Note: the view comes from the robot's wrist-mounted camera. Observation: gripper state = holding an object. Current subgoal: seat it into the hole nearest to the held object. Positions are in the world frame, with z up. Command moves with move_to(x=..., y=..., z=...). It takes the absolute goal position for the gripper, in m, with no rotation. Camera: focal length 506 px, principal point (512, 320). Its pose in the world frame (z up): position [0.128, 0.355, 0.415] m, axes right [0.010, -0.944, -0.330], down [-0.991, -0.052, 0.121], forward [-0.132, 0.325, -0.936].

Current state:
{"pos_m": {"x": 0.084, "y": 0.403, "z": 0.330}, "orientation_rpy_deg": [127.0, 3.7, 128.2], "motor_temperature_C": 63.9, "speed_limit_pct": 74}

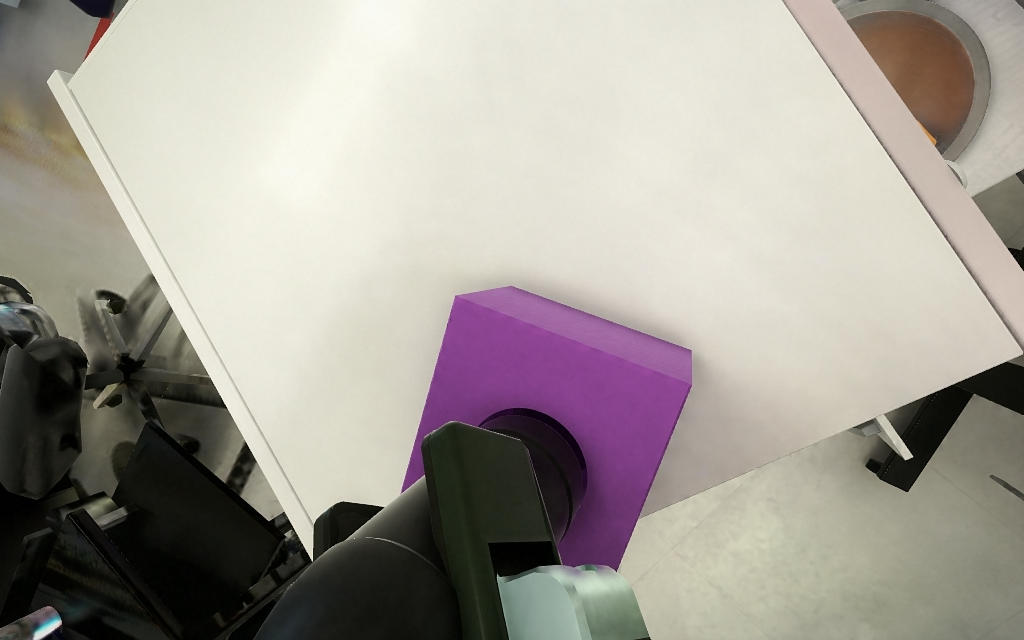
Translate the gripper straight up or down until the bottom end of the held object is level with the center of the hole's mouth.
move_to(x=0.084, y=0.403, z=0.329)
